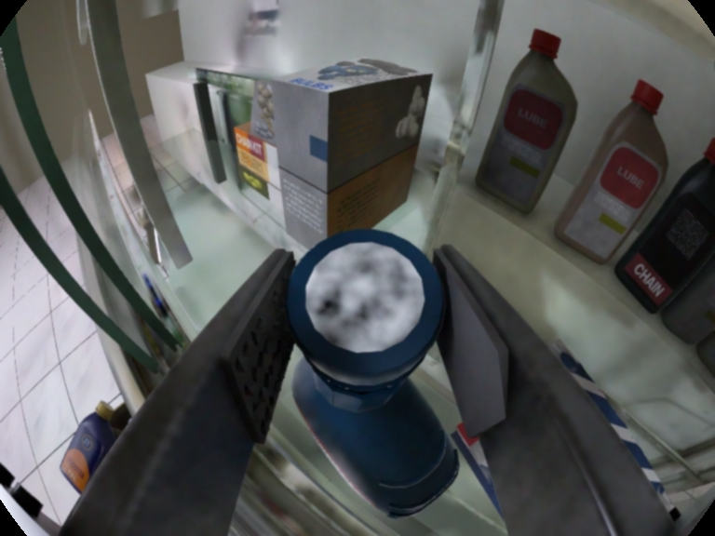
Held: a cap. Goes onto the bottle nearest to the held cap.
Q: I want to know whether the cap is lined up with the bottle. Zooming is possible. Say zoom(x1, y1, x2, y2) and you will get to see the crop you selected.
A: zoom(260, 230, 470, 440)
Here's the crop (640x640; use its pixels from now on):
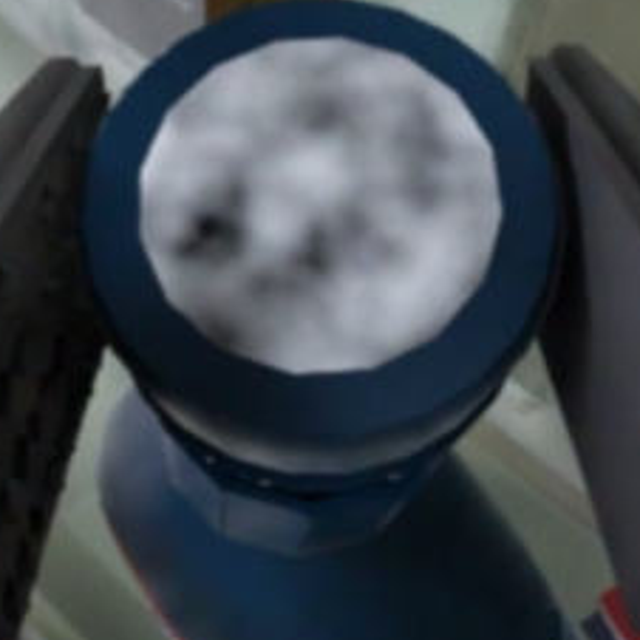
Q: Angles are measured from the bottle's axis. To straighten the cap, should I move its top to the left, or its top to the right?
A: Top to the right
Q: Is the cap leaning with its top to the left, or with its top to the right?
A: Top to the left
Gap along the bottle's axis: 10 mm
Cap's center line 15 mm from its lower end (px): [319, 237]
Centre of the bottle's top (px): [311, 355]
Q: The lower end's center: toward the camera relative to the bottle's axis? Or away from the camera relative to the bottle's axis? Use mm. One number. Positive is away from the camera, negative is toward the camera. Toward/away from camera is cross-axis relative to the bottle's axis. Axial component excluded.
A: 3
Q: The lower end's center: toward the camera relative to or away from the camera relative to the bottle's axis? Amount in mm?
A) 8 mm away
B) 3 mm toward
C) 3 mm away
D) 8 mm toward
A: C
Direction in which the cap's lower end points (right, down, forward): [0.02, 0.46, 0.89]
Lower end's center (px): [319, 286]
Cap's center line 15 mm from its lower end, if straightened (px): [335, 204]
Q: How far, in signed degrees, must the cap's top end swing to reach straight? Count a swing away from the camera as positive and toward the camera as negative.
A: +13.5°
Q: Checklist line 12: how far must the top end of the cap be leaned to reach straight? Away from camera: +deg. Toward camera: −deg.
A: 13.5°
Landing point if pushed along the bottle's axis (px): [312, 329]
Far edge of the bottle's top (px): [336, 222]
